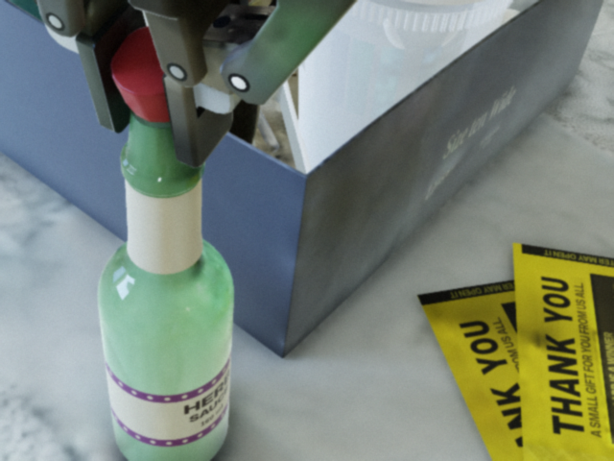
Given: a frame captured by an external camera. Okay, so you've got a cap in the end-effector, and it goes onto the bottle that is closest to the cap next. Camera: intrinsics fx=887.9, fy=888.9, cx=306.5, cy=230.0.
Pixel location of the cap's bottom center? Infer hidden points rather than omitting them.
(165, 88)

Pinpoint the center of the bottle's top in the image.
(161, 108)

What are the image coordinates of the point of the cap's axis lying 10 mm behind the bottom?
(156, 68)

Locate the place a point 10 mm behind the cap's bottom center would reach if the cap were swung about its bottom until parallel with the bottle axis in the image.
(164, 59)

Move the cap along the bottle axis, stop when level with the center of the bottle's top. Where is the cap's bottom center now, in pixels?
(165, 105)

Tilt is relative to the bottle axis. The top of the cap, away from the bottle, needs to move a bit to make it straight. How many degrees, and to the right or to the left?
12.7° to the right

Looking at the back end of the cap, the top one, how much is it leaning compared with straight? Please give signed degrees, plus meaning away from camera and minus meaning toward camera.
-19.2°

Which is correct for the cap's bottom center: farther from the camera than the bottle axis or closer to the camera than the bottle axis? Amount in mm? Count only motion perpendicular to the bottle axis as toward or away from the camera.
Farther, 1.6 mm

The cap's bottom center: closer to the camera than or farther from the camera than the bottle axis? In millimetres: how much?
Farther, 1.6 mm

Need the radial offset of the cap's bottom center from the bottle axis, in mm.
2.0 mm
